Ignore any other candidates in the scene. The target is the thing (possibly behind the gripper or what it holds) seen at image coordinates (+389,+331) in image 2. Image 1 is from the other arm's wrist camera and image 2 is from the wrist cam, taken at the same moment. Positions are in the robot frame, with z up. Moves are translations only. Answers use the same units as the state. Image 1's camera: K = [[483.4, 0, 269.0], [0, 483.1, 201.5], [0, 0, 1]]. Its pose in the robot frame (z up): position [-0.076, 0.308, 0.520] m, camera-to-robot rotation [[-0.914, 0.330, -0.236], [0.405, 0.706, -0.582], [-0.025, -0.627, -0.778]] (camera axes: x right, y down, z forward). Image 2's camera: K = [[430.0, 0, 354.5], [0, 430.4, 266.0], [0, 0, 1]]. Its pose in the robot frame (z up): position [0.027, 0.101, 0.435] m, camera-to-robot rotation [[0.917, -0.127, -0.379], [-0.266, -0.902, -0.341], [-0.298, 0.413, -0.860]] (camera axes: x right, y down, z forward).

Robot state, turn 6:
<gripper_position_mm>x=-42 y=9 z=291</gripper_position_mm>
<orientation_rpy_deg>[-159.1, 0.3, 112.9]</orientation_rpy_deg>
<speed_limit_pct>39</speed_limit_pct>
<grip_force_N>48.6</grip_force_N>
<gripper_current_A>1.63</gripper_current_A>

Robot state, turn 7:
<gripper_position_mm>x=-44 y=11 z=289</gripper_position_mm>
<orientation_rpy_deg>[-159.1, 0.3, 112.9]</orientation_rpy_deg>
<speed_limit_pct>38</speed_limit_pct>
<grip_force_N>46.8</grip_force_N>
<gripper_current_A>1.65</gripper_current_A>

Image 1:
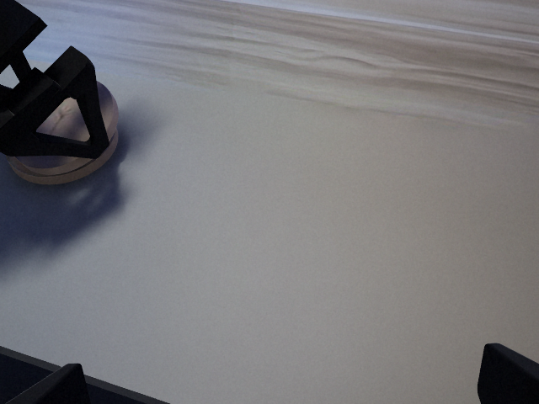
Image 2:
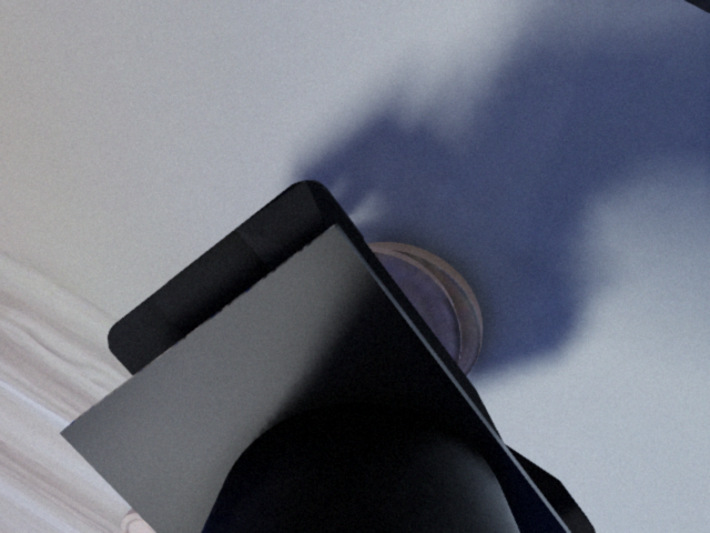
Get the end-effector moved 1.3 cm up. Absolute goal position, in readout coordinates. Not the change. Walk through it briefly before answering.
Now at x=-44 y=11 z=289
Move by x=0 y=0 z=13
x: -44 + 0 = -44
y: 11 + 0 = 11
z: 289 + 13 = 302
Answer: x=-44 y=11 z=302
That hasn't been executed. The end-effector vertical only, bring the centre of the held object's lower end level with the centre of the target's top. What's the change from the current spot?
x=0 y=0 z=-10
